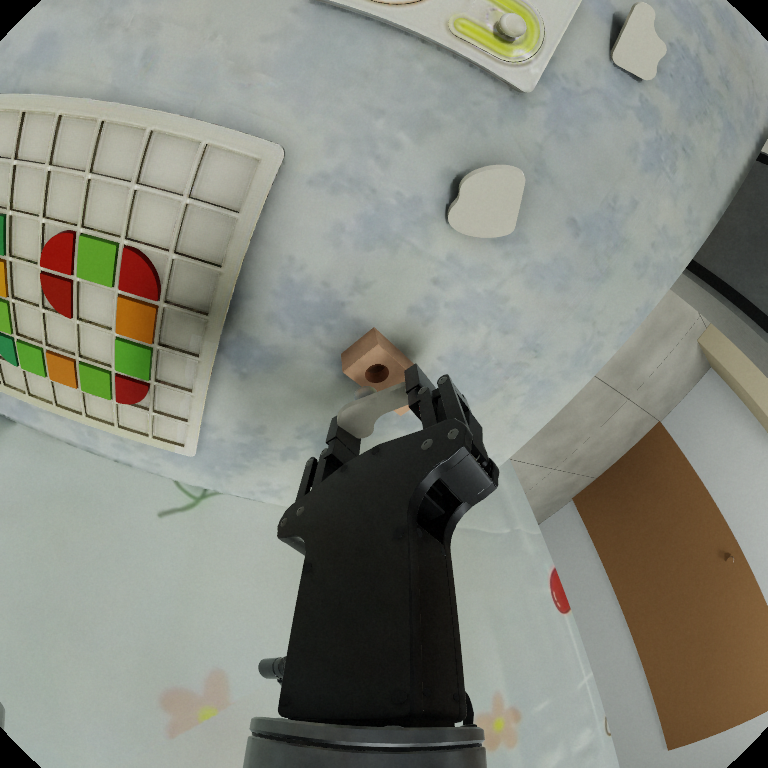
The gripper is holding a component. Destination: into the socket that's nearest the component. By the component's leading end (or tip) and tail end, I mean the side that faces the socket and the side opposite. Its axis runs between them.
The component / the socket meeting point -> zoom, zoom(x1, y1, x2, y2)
zoom(310, 340, 410, 440)
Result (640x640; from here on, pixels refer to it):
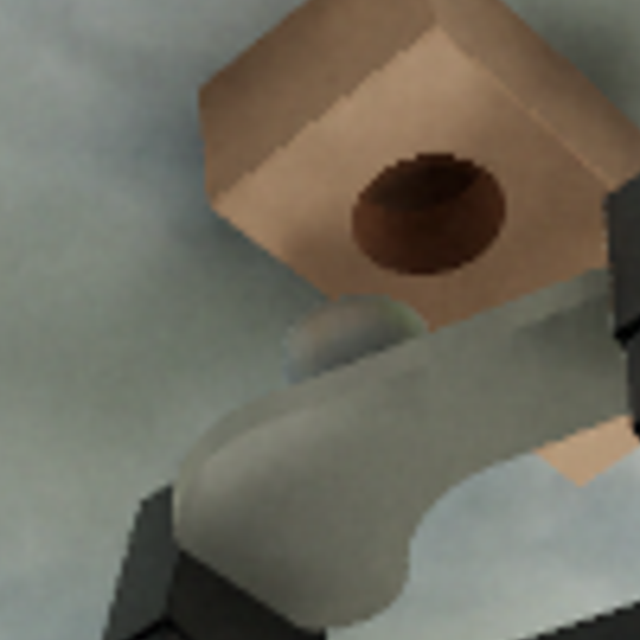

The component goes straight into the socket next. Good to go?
No. Move the component 8 mm to the right and 3 mm further from the camera. Then guide it straight in.

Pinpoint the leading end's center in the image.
(352, 329)

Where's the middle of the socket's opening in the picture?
(428, 216)

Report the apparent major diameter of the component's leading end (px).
129 px

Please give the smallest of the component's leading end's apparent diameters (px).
93 px

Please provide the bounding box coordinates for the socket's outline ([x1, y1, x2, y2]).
[350, 154, 506, 275]

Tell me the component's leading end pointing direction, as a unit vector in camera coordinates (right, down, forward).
[-0.16, -0.66, 0.73]

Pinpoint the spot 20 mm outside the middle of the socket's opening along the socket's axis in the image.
(461, 369)

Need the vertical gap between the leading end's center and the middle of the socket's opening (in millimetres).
16 mm

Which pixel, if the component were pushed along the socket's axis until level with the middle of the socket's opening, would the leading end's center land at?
(331, 205)

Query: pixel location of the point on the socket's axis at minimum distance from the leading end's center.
(455, 339)

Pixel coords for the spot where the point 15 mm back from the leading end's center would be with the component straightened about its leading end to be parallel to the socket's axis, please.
(373, 458)
